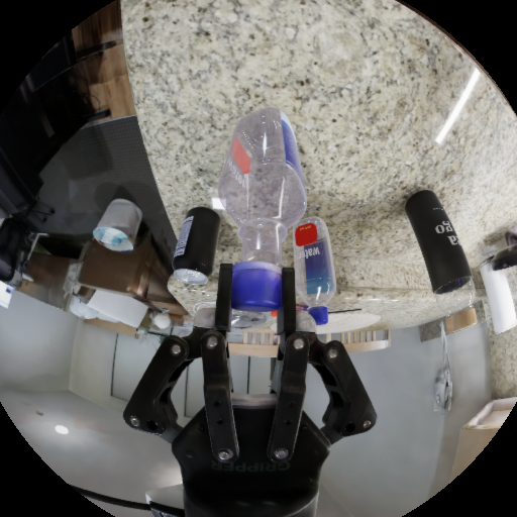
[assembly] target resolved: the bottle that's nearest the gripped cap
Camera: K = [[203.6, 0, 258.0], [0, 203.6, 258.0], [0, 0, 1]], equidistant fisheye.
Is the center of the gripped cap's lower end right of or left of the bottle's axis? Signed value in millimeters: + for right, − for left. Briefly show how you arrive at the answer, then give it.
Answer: Leading end at (256, 270), bottle at (261, 259)
Gap along the axis ≈ 7.3 mm
Pushed straight on, it lands at (256, 259)
Its miss has a component of 4.8 px left
Scale that way ≈ 1.63 px/mm
Offset = 4.8 / 1.63 = 2.9 mm
So: -2.9

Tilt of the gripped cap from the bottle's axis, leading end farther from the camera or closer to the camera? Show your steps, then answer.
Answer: If it were straight, the gripped cap would be seen about 65° from end-on
It's seen about 71° from end-on
Its tail end leans 71 - 65 = 6° farther from the camera, so its leading end points closer to the camera
So: closer
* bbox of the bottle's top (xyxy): [240, 248, 282, 268]
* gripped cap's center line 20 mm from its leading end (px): (254, 303)
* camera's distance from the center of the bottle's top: 12.5 cm
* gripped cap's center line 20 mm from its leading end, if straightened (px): (254, 302)
